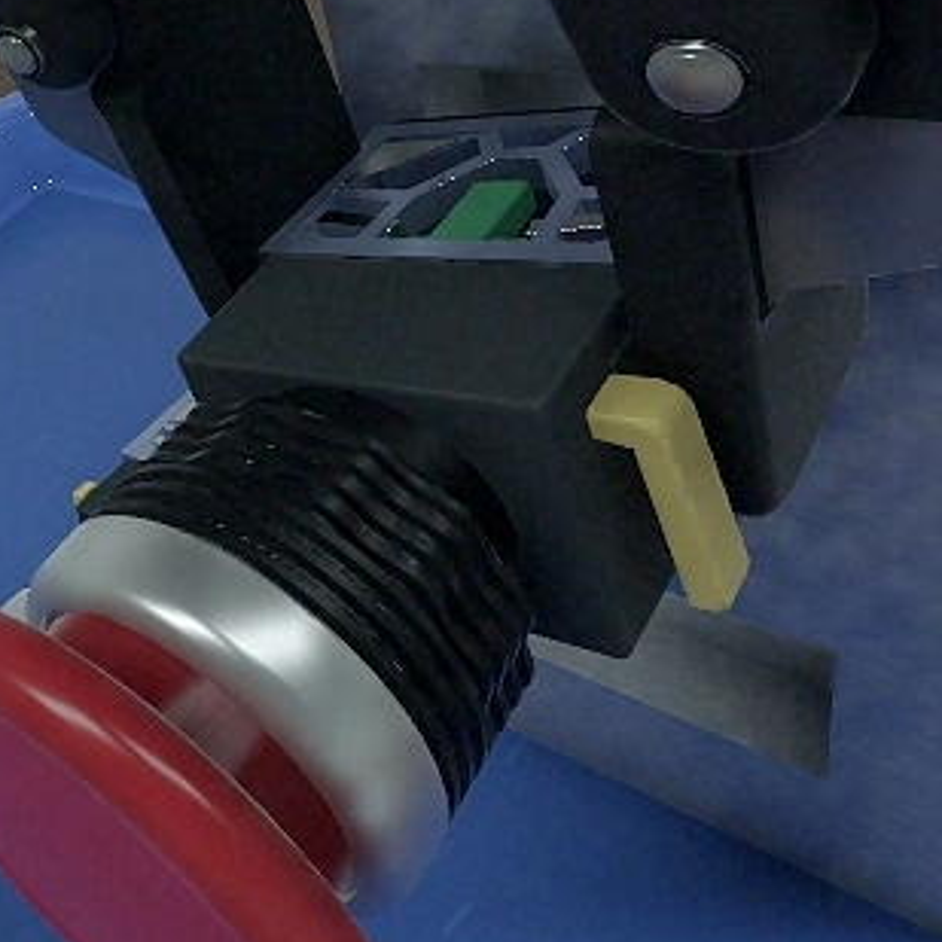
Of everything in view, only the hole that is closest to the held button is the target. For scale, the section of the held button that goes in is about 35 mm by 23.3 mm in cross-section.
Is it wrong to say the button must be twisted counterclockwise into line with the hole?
Yes

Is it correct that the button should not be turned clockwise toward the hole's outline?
No

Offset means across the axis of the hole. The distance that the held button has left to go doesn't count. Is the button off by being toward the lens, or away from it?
Away from the lens, 2.6 mm.

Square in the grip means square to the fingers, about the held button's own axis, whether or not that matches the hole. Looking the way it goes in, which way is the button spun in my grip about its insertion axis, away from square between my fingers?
Counterclockwise

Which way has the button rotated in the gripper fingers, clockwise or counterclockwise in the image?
Counterclockwise

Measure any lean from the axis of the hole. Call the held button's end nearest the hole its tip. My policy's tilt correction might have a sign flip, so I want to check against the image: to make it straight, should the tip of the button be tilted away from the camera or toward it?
The tip should be tilted toward the camera.
